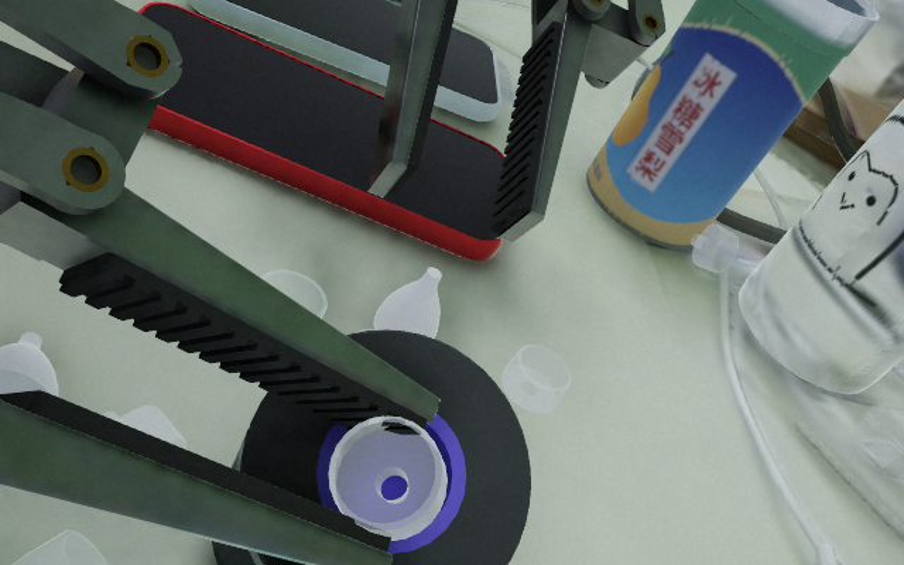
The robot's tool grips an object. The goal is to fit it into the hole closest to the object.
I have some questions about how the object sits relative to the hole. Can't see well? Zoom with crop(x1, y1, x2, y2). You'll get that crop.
crop(250, 295, 520, 565)
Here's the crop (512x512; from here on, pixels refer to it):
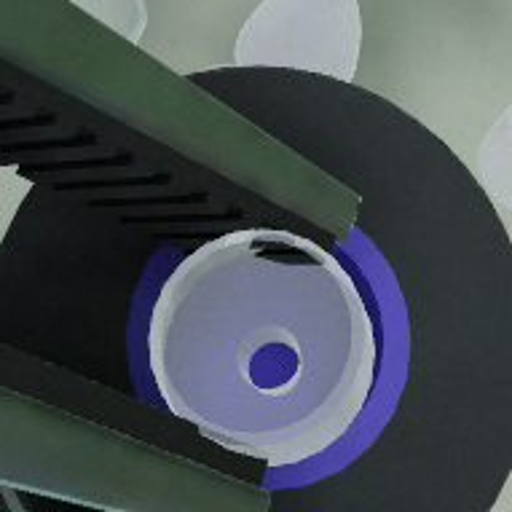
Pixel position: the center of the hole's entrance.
(272, 337)
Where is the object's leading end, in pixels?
(275, 368)
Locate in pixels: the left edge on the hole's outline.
(155, 333)
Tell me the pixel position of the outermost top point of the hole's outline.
(274, 221)
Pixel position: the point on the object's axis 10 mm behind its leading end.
(264, 349)
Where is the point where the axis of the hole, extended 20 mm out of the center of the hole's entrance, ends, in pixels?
(319, 315)
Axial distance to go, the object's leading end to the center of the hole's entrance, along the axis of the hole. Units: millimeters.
Can't tell exactly when looking along the axis: roughly 8 to 26 mm. A look from the side would settle it.
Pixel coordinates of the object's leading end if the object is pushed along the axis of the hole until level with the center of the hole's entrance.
(253, 376)
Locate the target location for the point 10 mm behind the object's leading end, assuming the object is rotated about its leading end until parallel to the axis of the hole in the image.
(299, 359)
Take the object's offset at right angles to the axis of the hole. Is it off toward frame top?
No
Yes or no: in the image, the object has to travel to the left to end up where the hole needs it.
No
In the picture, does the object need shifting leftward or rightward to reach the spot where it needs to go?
It needs shifting rightward.
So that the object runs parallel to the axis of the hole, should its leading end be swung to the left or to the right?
left
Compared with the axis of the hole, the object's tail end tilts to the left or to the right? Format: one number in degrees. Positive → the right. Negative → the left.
-19
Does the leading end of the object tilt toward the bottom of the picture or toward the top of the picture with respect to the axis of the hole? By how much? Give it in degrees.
5° down
